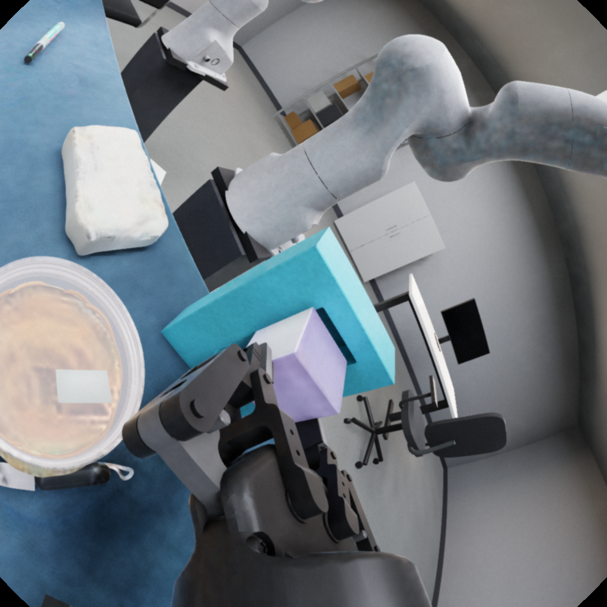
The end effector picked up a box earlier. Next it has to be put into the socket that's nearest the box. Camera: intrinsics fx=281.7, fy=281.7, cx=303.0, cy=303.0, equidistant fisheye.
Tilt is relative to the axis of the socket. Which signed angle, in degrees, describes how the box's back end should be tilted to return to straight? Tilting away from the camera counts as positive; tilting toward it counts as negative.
+2°

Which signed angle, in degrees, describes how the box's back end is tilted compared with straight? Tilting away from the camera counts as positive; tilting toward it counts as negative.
-2°

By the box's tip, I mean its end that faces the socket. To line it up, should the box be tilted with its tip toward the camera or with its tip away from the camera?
Tilt it 2° with its tip toward the camera.

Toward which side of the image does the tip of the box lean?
Left

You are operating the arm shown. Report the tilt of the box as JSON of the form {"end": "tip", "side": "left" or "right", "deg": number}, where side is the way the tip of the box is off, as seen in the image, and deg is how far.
{"end": "tip", "side": "left", "deg": 2}

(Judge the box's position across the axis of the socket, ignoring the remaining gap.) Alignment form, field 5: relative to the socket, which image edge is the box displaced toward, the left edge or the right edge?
Left edge
